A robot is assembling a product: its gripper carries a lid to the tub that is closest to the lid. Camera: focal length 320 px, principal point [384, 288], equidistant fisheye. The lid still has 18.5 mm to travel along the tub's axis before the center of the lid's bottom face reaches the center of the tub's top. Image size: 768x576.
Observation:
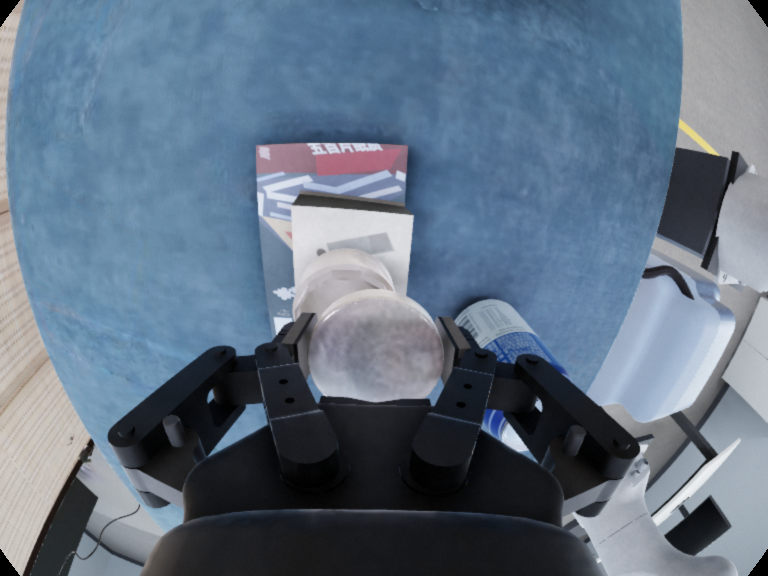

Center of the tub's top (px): [345, 324]
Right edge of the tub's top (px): [397, 321]
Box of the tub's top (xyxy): [293, 277, 396, 364]
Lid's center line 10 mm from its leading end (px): [375, 360]
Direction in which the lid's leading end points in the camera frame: [-0.01, -0.28, 0.96]
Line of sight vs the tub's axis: 31.6 degrees
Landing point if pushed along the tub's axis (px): [372, 328]
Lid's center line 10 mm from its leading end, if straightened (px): [377, 363]
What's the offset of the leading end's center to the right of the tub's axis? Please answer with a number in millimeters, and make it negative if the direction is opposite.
14
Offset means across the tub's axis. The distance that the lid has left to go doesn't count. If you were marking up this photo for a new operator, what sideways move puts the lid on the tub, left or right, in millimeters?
Left, 14 mm
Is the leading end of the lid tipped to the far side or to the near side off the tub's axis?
Far side
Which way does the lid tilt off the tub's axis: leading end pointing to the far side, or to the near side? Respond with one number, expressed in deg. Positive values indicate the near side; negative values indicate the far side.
-9.2
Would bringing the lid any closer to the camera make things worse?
No
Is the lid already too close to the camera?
No
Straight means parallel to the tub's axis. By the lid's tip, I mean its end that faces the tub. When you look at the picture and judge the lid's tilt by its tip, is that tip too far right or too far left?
The tip is too far right.
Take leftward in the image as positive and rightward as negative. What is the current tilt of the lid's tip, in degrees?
-4.5°
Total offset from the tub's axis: 14 mm
